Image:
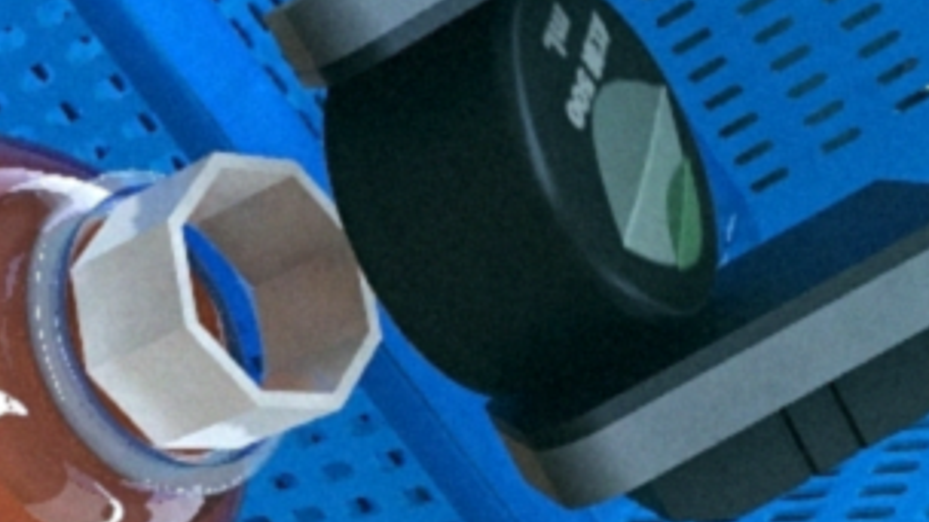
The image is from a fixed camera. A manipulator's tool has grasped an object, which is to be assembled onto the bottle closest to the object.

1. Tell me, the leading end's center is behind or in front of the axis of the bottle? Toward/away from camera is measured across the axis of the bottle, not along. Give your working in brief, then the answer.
Leading end at (436, 219), bottle at (277, 281)
Gap along the axis ≈ 22.6 mm
Pushed straight on, it lands at (252, 302)
Its miss has a component of 31.4 px toward the viewer
Scale that way ≈ 7.9 px/mm
Offset = 31.4 / 7.9 = 4.0 mm
Answer: in front
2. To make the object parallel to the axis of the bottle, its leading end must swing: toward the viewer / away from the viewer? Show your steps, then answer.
If it were straight, the object would be seen about 51° from end-on
It's seen about 63° from end-on
Its tail end leans 63 - 51 = 12° away from the viewer, so its leading end points toward the viewer
Answer: away
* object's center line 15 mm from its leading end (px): (598, 146)
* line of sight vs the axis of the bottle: 47 degrees
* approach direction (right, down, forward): [-0.57, 0.30, 0.76]
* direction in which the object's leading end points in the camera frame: [-0.71, 0.35, 0.61]
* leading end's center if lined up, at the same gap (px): (461, 197)
